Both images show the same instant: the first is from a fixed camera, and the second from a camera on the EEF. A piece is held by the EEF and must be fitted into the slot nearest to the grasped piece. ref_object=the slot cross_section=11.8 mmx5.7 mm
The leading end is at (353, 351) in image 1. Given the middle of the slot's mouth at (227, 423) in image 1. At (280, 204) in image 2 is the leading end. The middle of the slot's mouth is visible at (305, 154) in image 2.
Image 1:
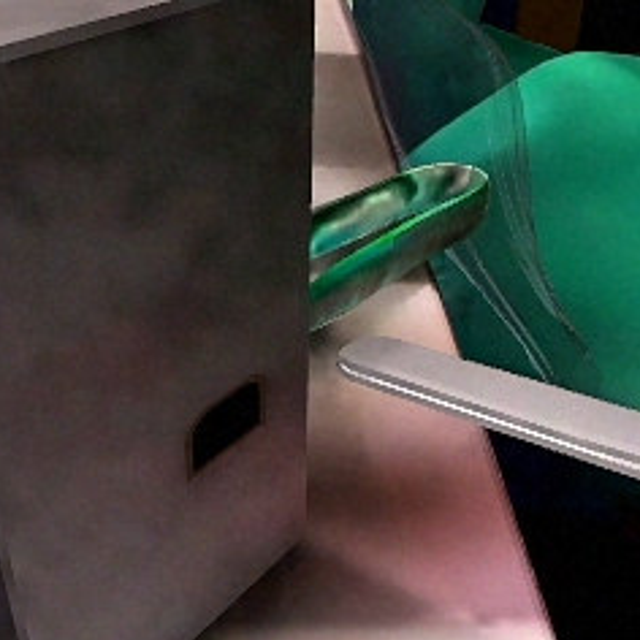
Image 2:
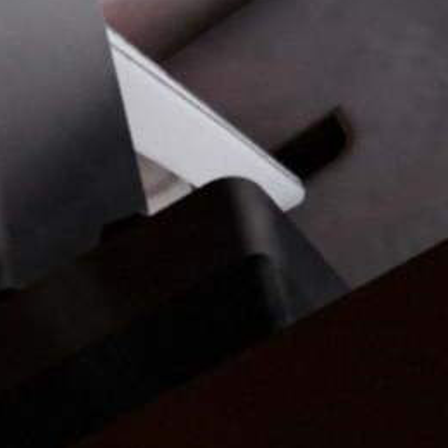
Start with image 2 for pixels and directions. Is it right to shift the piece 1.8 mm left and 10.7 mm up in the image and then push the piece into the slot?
Not yet. Roll the piece 6° counterclockwise, as seen from its rear end. Then make that move, and slide it straight in.
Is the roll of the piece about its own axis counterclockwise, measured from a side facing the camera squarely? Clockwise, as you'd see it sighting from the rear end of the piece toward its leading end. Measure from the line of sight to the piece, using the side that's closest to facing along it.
no
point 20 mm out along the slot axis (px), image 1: (397, 485)
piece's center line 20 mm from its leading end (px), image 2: (213, 161)
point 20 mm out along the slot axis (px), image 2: (241, 107)
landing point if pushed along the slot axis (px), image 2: (320, 231)
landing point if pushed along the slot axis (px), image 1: (240, 316)
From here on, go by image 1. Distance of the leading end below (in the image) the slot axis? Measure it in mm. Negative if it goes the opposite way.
-10.3
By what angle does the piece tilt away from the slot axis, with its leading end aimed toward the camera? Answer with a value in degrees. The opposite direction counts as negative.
-1
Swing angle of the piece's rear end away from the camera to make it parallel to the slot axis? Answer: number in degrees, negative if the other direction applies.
1
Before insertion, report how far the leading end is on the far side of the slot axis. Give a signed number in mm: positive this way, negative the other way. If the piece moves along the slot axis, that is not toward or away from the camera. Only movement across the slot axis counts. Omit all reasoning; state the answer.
-3.2
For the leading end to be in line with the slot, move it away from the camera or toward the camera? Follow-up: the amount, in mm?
away, 3.2 mm
